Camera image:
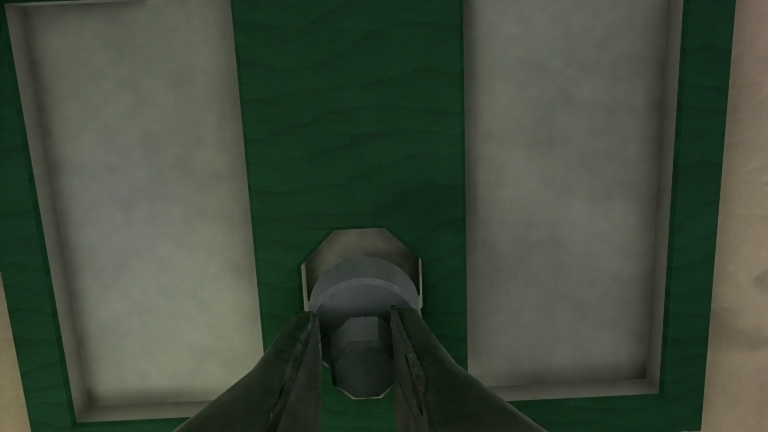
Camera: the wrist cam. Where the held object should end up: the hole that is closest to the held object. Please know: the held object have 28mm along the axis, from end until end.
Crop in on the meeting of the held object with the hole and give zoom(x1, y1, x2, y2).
zoom(210, 140, 460, 390)
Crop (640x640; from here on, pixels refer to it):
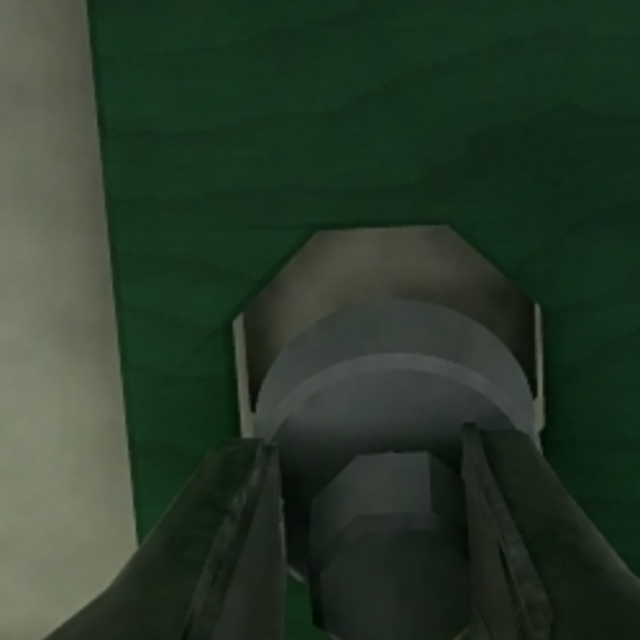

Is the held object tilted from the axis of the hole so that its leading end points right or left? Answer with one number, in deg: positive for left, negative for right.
1.1

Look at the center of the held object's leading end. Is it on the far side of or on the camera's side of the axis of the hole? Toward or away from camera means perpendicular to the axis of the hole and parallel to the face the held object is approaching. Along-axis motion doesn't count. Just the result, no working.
Far side

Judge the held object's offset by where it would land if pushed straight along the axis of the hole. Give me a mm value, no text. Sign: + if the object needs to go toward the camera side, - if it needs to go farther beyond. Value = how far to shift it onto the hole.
3

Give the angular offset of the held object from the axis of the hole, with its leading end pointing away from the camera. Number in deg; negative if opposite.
-7.6

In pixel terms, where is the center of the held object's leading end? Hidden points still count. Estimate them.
(395, 420)

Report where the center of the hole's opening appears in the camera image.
(389, 378)

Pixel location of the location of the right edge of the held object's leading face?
(533, 421)

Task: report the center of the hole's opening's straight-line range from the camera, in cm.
16.4 cm

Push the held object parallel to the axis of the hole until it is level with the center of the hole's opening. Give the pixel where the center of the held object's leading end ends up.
(395, 409)
